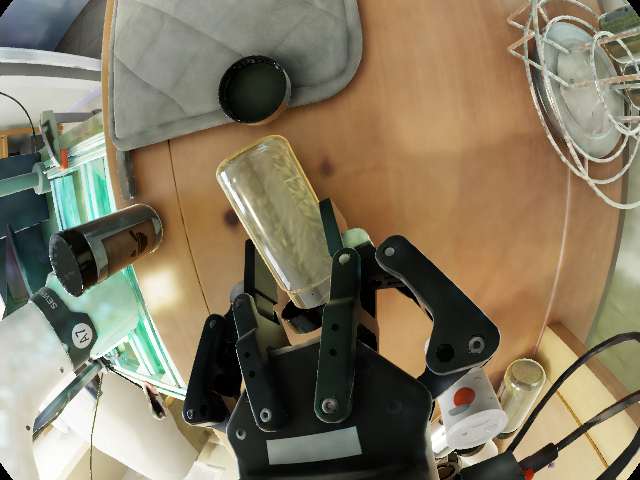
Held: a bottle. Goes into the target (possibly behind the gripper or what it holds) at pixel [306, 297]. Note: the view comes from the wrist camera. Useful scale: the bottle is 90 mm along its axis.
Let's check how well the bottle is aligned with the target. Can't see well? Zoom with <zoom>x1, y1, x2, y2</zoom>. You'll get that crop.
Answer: <zoom>160, 100, 470, 410</zoom>
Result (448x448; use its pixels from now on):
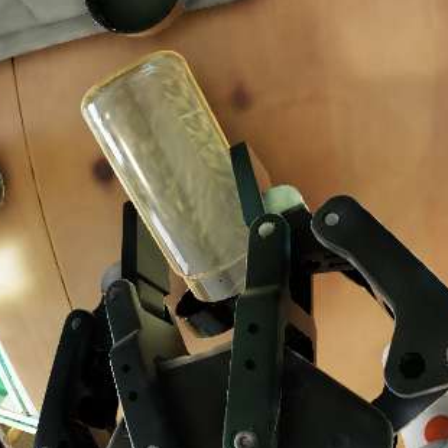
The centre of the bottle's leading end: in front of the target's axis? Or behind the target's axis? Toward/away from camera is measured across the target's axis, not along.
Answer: In front
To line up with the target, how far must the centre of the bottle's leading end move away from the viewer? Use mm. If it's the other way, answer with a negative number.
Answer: 16.9
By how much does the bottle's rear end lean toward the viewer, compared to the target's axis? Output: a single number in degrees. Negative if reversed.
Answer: 6
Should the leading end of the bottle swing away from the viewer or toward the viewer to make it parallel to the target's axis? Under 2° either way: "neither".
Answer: Toward
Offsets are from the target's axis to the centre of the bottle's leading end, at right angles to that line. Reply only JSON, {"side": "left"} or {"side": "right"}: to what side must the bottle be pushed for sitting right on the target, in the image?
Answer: {"side": "left"}
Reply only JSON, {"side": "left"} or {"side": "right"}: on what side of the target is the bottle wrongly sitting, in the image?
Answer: {"side": "right"}
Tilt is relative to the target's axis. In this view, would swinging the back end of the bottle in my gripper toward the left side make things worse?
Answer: No
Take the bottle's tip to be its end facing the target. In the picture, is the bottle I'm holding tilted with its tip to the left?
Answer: Yes
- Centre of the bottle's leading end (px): (235, 270)
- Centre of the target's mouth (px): (212, 285)
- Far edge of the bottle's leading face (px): (223, 256)
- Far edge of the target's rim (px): (205, 274)
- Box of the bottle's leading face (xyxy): [193, 242, 279, 301]
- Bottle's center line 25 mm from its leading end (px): (206, 220)
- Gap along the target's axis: 4.7 mm
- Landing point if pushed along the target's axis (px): (241, 278)
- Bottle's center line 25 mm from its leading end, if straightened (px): (199, 222)
